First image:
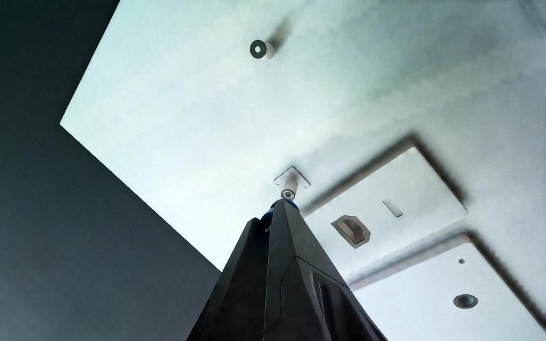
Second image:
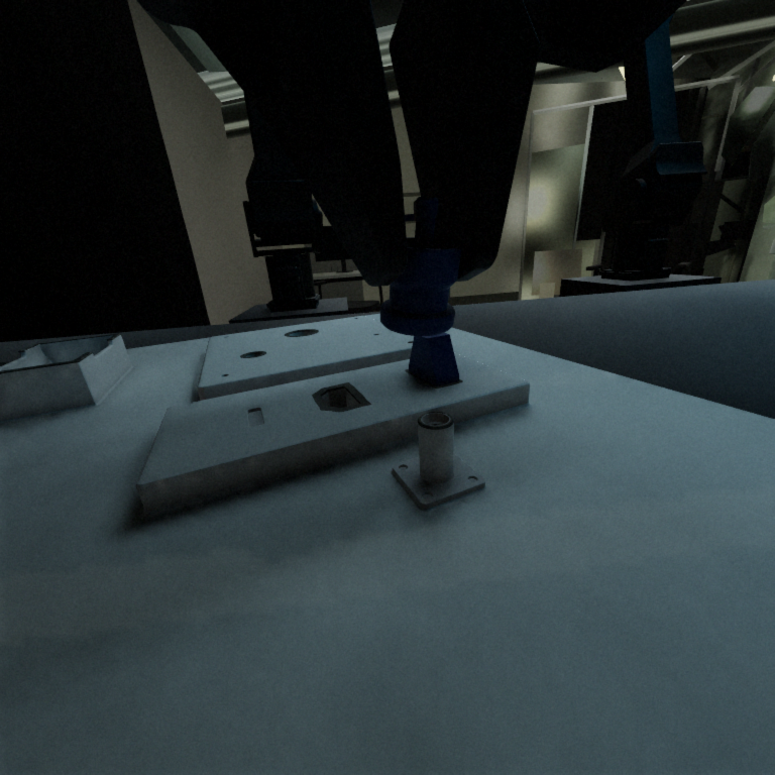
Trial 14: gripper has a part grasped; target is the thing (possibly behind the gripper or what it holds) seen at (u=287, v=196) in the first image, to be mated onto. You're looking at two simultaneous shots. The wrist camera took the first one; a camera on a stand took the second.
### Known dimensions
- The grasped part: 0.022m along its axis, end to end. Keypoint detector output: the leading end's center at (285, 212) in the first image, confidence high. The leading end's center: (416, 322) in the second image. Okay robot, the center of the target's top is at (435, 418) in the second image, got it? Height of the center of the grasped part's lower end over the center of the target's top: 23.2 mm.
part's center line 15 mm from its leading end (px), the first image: (273, 227)
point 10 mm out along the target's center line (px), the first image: (284, 205)
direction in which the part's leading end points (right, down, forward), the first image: [0.36, -0.25, 0.90]
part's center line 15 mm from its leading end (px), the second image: (423, 242)
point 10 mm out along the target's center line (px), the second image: (434, 378)
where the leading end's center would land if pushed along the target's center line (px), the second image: (420, 426)
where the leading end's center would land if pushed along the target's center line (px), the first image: (292, 190)
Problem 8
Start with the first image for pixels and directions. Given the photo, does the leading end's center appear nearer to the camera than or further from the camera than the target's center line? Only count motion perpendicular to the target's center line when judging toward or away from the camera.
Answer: nearer
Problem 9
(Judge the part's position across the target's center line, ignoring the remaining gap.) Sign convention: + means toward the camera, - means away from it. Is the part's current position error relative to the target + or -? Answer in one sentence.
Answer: The error is +.
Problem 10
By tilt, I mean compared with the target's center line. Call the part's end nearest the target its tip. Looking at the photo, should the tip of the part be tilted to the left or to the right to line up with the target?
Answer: To the left.
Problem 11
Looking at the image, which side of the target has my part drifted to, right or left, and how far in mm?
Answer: Right, 1.4 mm
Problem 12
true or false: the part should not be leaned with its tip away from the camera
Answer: true
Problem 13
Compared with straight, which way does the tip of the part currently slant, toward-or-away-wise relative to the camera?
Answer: Away from the camera
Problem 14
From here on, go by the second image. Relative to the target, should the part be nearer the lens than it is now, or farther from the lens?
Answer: Farther
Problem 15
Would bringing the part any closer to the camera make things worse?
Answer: Yes
